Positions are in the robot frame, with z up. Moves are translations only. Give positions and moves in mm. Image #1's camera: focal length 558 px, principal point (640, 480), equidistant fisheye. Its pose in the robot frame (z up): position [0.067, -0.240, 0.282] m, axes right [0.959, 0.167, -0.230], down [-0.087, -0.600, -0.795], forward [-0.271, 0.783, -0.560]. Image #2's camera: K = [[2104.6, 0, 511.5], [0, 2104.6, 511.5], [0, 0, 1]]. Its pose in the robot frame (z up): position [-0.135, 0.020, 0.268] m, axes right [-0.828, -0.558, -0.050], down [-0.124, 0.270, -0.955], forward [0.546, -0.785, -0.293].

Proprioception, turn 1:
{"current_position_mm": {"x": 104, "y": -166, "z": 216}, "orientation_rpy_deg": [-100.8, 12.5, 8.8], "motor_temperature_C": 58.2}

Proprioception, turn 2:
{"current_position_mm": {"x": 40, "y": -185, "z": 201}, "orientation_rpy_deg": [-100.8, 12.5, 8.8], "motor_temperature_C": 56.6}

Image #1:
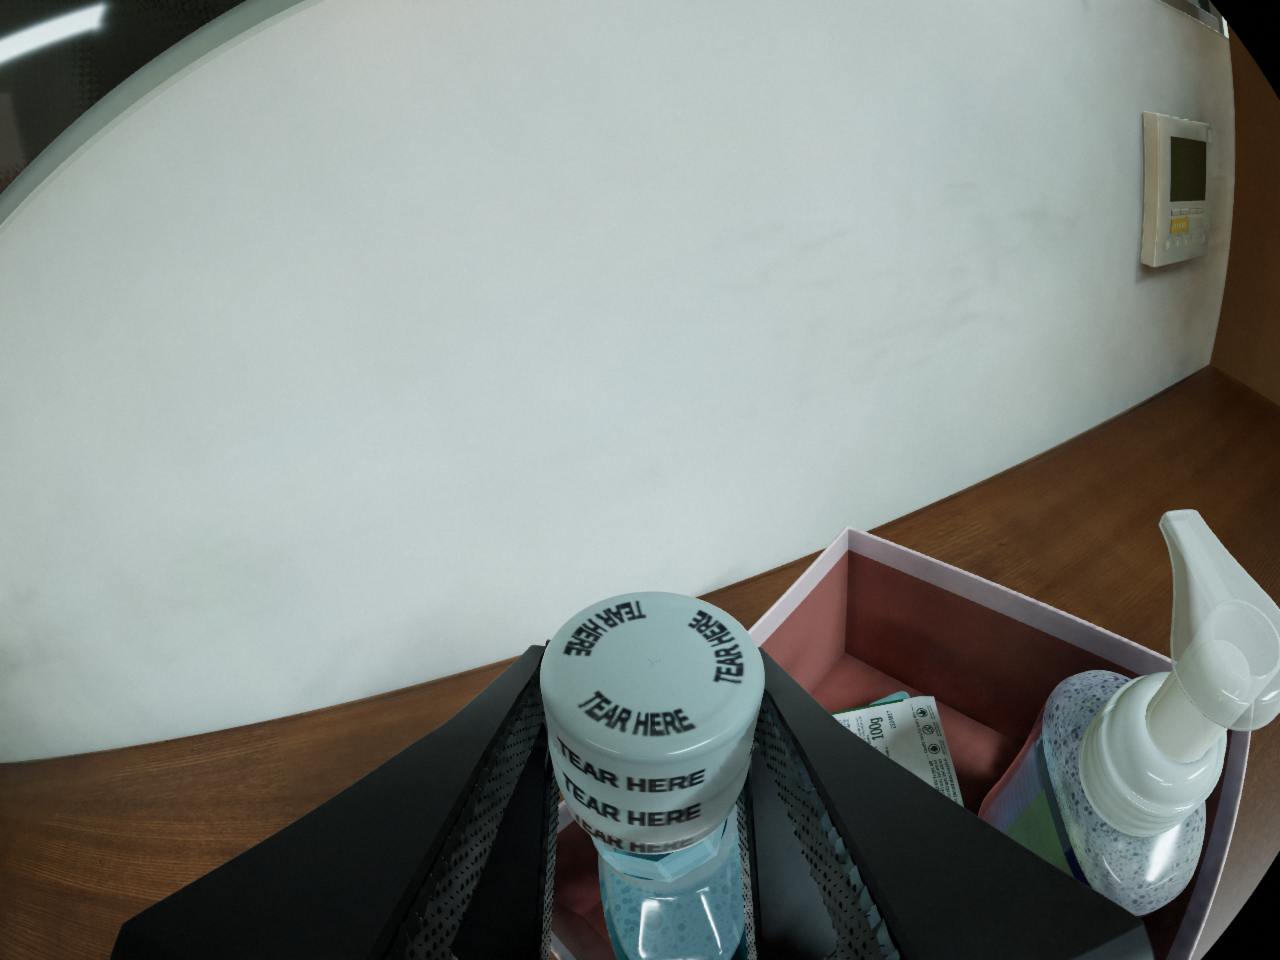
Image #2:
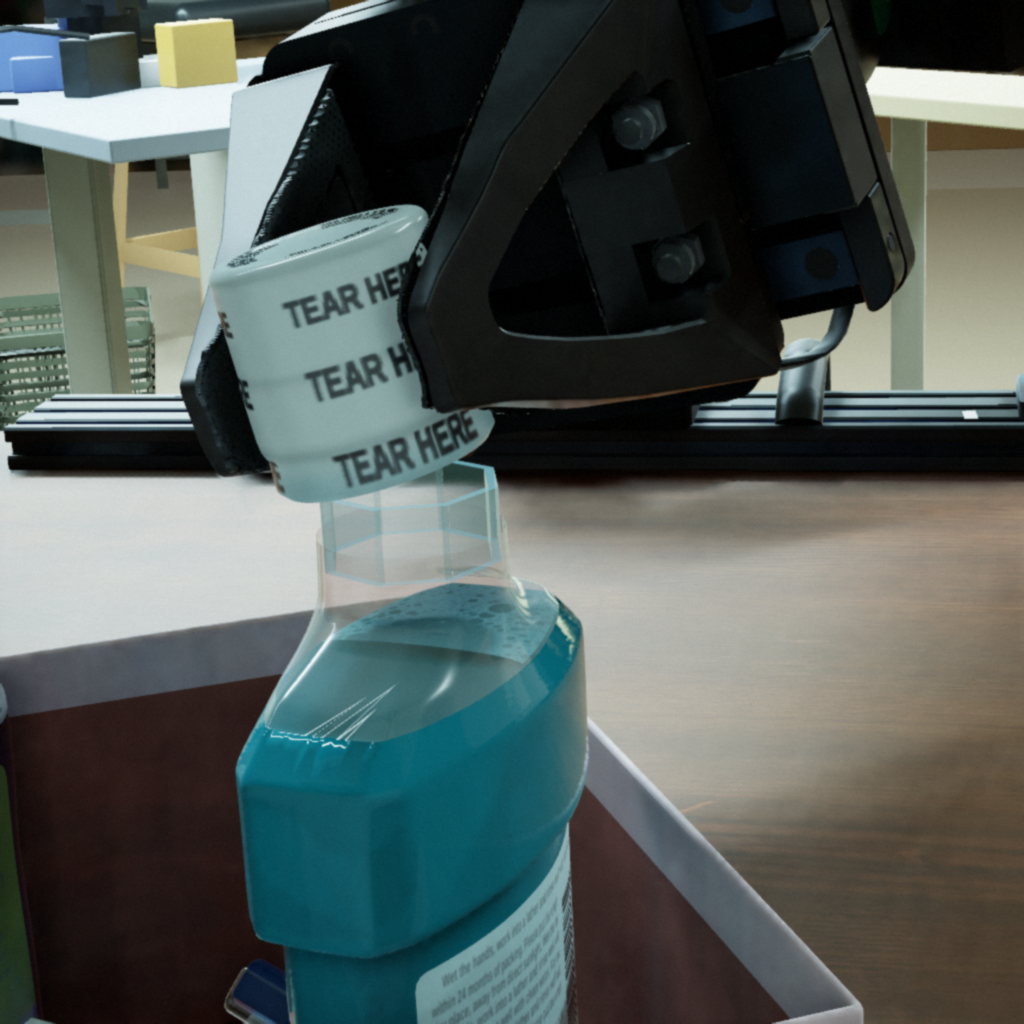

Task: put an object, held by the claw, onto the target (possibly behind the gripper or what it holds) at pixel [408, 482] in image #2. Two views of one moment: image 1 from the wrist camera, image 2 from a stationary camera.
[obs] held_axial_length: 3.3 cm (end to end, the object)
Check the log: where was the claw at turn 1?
{"x": 104, "y": -166, "z": 216}
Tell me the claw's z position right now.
201
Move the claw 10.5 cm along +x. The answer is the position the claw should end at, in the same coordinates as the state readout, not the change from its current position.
{"x": 145, "y": -185, "z": 201}
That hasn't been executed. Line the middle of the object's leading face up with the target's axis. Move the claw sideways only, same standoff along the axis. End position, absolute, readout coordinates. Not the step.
{"x": 40, "y": -189, "z": 201}
